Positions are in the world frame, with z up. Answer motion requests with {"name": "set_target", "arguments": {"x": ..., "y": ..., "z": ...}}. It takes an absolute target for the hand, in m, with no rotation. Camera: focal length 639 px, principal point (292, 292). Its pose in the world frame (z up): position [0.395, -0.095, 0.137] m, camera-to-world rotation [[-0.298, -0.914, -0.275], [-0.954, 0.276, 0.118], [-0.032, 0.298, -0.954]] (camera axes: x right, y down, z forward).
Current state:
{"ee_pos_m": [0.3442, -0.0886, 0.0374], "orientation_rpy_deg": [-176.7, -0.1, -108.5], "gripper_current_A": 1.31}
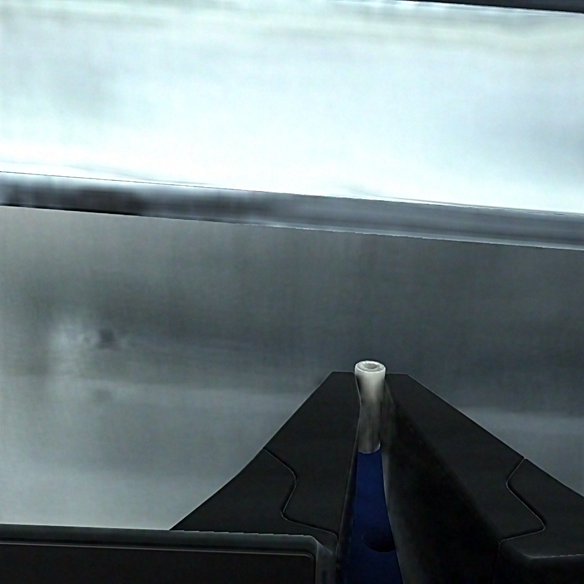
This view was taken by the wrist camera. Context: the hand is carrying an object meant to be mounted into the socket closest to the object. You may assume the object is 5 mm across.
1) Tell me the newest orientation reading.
[-176.7, -0.1, -108.5]
